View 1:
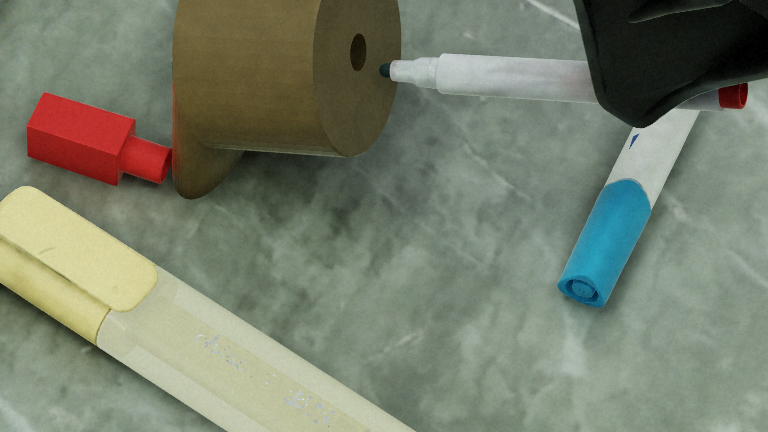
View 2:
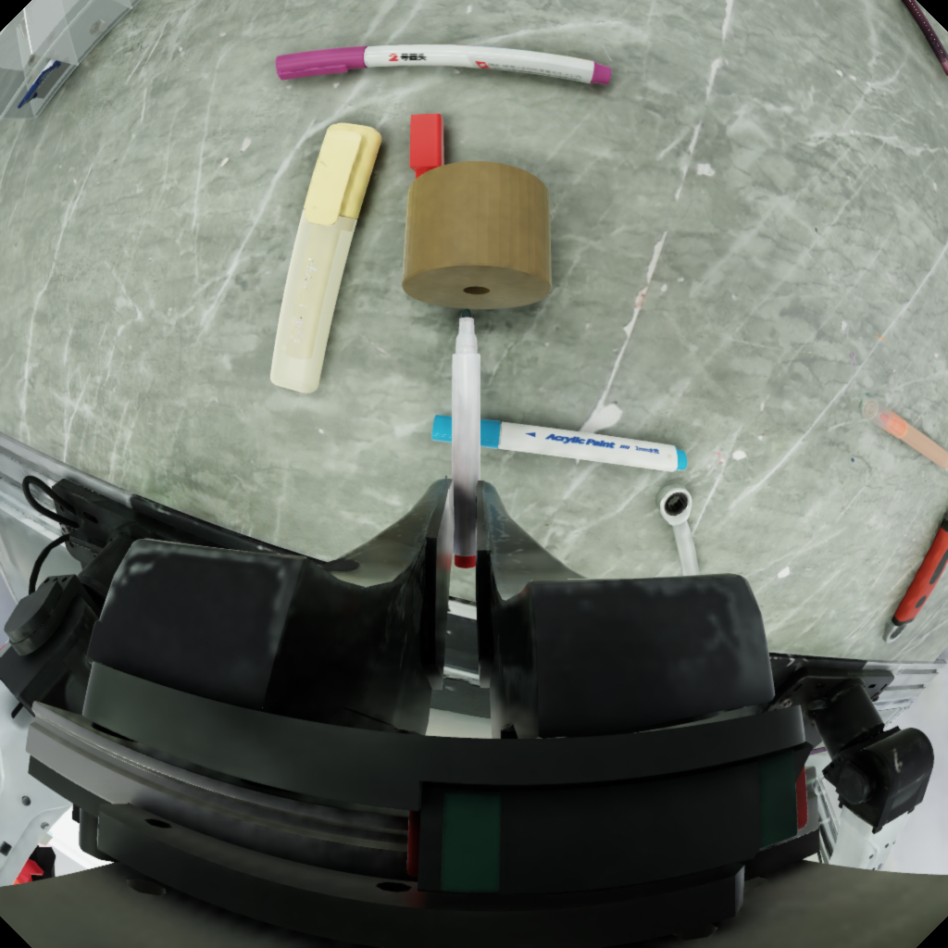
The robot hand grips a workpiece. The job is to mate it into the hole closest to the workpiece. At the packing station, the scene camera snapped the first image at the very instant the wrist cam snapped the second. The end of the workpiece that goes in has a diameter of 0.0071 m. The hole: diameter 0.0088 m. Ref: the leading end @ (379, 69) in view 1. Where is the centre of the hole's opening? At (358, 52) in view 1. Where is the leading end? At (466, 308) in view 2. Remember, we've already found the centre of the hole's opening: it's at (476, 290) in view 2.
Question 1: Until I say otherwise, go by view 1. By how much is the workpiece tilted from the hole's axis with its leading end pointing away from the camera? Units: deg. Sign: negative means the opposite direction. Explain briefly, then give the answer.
If it were straight, the workpiece would be seen about 65° from end-on
It's seen about 67° from end-on
Its rear end leans 67 - 65 = 2° further from the camera, so its leading end points nearer to the camera
=> -2
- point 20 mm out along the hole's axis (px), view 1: (437, 56)
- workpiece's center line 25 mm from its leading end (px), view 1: (480, 75)
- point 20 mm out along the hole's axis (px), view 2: (475, 349)
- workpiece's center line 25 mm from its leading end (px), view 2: (466, 382)
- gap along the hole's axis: 5.9 mm
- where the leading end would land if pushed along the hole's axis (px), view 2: (467, 292)
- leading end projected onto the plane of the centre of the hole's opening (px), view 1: (356, 68)
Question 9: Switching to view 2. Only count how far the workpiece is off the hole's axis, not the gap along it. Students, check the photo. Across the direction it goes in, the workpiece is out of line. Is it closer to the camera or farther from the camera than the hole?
Farther
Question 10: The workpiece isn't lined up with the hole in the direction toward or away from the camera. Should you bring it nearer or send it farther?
Nearer
